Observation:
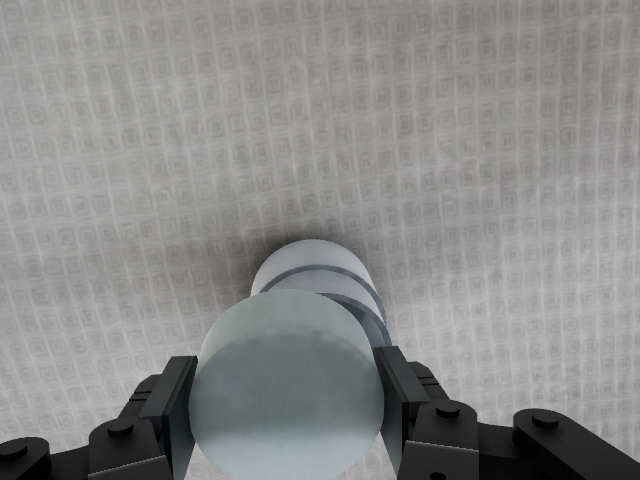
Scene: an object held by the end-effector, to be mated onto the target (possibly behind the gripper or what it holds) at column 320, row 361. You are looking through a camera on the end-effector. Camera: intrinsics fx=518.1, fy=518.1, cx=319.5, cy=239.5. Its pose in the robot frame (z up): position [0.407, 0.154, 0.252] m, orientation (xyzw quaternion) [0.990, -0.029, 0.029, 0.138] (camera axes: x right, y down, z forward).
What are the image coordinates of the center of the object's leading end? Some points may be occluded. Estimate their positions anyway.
(286, 366)
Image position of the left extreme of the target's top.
(247, 367)
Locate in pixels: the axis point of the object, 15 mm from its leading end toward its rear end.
(287, 398)
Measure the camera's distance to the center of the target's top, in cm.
16.4 cm
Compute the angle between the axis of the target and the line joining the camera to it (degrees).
29
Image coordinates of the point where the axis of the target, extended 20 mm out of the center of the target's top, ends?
(325, 397)
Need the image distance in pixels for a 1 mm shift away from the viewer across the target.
2.9
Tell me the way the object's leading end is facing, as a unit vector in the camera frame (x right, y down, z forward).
[-0.07, -0.35, 0.93]
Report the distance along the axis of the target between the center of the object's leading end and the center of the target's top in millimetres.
2.9 mm
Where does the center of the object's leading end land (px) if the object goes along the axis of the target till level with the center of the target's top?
(286, 361)
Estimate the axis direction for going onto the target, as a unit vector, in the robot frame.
[0.00, 0.00, -1.00]
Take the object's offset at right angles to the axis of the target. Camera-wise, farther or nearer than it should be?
Nearer
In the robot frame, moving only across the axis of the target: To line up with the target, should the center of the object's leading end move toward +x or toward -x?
+x
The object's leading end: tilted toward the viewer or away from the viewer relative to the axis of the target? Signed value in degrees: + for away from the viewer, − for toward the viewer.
-5
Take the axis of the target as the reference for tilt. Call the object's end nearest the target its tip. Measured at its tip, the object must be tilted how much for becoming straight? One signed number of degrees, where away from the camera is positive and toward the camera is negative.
+5°
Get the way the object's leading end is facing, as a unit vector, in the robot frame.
[0.00, 0.09, -1.00]
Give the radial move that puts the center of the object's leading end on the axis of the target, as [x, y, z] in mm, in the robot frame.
[10.5, -0.8, 0.0]
